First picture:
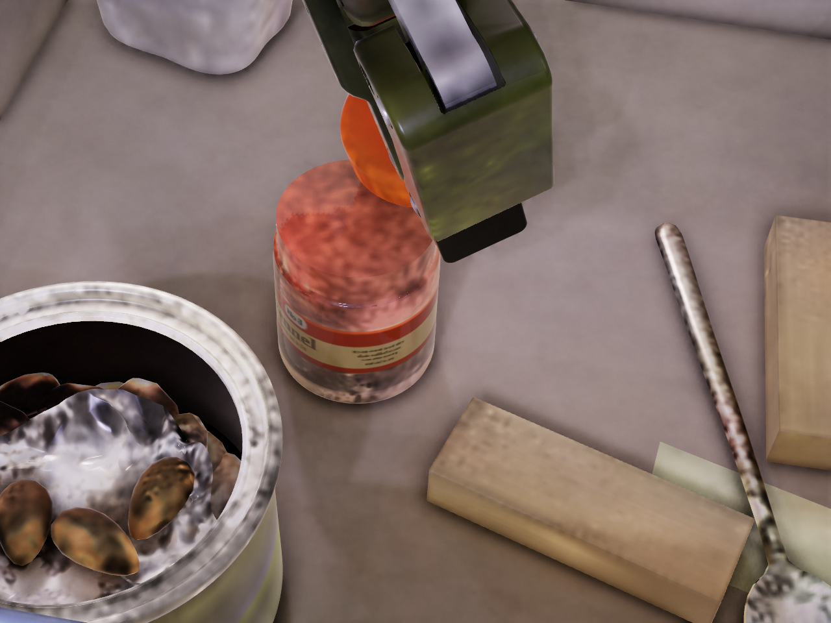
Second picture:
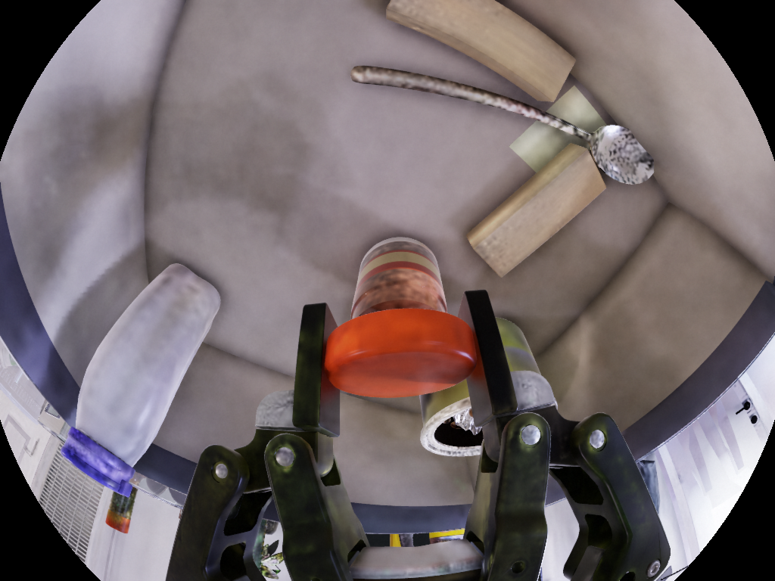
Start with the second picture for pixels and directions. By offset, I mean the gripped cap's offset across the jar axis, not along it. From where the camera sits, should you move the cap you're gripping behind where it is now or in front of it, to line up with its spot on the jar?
Behind

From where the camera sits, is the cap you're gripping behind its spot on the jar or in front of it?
In front

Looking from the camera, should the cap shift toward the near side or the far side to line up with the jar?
Far side

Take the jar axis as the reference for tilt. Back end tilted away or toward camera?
away
